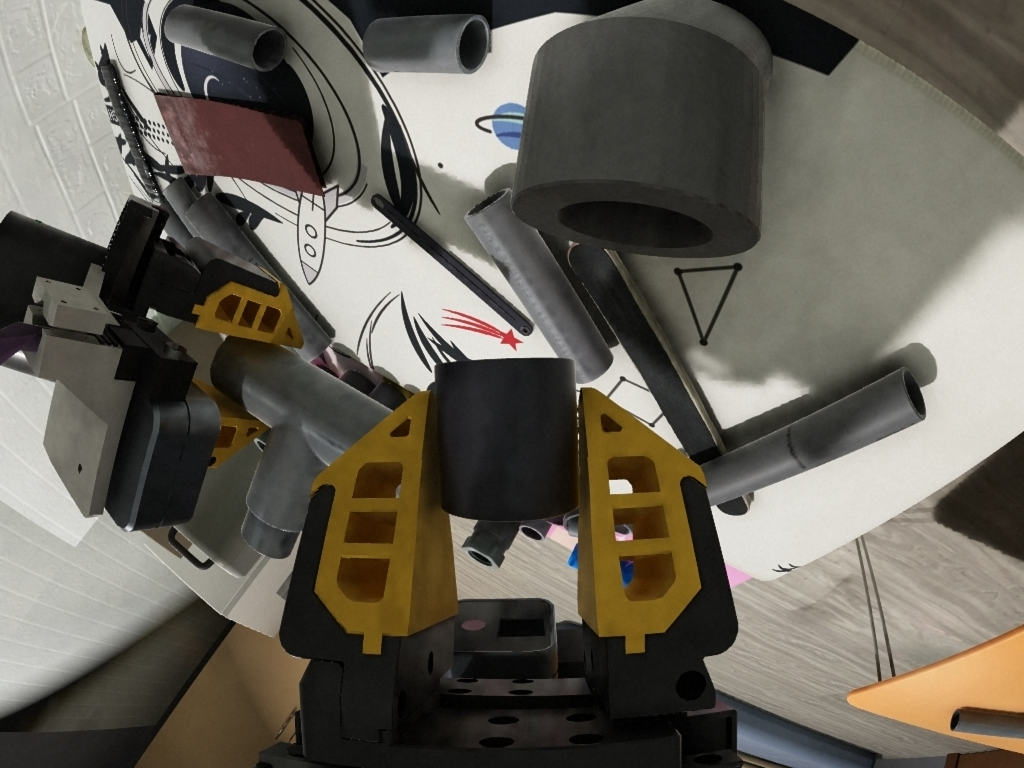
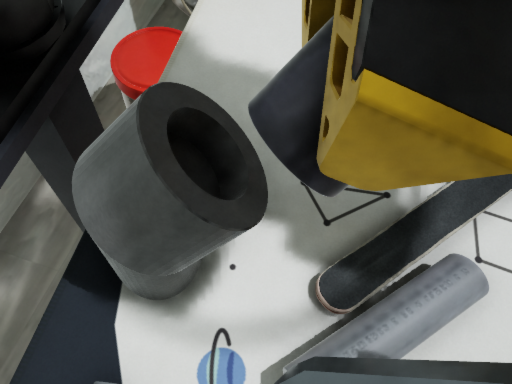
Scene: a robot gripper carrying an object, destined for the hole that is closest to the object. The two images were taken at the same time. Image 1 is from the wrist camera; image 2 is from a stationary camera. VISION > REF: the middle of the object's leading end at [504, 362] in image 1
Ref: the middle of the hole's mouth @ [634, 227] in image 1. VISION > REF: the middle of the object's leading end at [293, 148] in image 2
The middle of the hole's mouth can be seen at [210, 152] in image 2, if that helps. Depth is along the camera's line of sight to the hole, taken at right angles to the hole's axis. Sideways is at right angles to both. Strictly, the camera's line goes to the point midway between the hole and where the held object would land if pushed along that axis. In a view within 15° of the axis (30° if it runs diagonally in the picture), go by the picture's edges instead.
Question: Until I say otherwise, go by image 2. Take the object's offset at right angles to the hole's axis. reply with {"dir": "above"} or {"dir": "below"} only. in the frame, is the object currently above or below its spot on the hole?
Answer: {"dir": "below"}
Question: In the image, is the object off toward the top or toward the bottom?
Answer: Bottom
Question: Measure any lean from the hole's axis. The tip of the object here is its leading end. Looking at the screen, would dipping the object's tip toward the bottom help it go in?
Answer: No
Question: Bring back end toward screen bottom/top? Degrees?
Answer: Toward screen bottom, 7°
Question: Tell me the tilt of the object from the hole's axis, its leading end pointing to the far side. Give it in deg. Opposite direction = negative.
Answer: -9
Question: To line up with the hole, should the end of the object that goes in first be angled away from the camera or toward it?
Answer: away
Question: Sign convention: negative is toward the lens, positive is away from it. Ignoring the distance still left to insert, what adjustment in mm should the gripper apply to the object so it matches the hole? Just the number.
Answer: 22.9
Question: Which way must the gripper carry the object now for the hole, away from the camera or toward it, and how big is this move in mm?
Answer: Away from the camera, 22.9 mm.
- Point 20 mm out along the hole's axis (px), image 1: [624, 308]
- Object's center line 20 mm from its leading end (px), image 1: [507, 444]
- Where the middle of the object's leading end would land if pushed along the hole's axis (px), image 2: [203, 209]
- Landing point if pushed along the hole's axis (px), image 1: [526, 215]
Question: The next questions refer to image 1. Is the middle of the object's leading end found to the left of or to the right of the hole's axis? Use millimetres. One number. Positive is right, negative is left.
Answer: -26.6
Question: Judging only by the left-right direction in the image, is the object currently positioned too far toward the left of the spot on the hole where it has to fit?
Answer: Yes
